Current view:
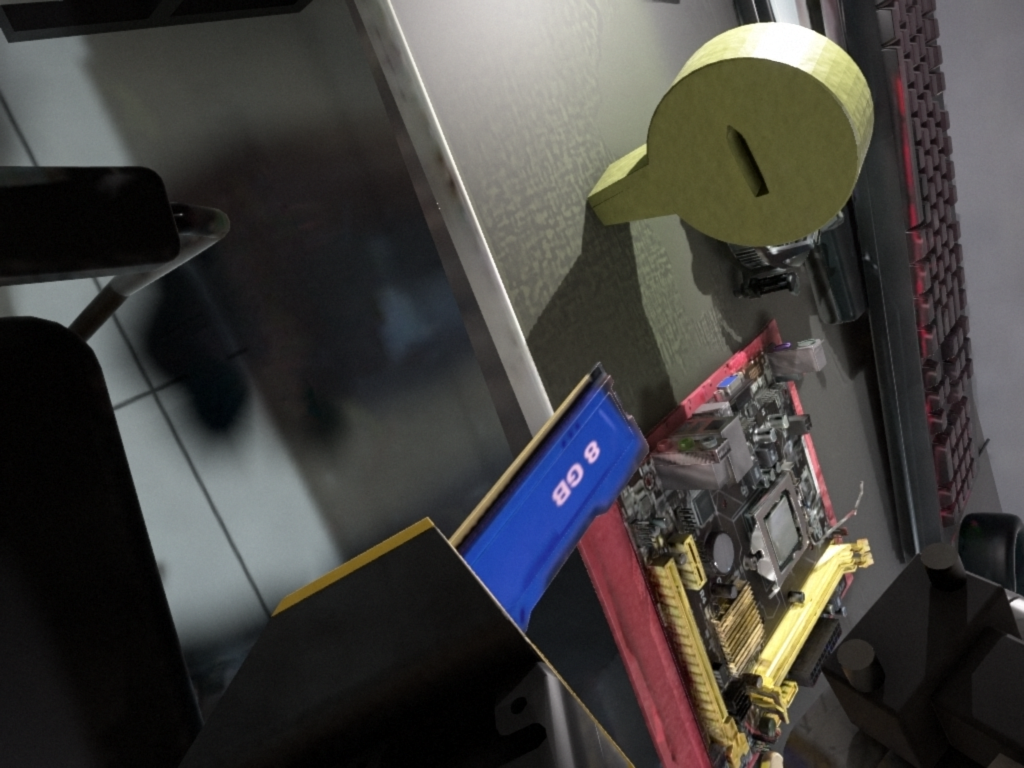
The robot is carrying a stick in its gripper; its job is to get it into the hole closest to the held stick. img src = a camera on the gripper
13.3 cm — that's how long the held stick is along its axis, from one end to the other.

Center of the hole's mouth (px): [745, 161]
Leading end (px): [621, 405]
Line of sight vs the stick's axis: 51.0 degrees
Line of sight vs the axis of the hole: 34.0 degrees
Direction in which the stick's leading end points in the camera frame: [0.55, -0.60, 0.57]
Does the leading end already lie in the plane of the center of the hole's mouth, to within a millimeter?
No
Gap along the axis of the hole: 137.2 mm
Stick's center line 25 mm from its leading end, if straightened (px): [589, 469]
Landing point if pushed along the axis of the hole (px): [745, 161]
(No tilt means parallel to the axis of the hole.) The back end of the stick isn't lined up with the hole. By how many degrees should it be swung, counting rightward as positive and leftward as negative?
+7.9°
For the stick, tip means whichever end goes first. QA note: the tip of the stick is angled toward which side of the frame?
Right
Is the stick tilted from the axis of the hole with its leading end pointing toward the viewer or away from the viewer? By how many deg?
Away, 3.2 degrees
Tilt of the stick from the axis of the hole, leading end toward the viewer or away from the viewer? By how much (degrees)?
Away, 3.2 degrees
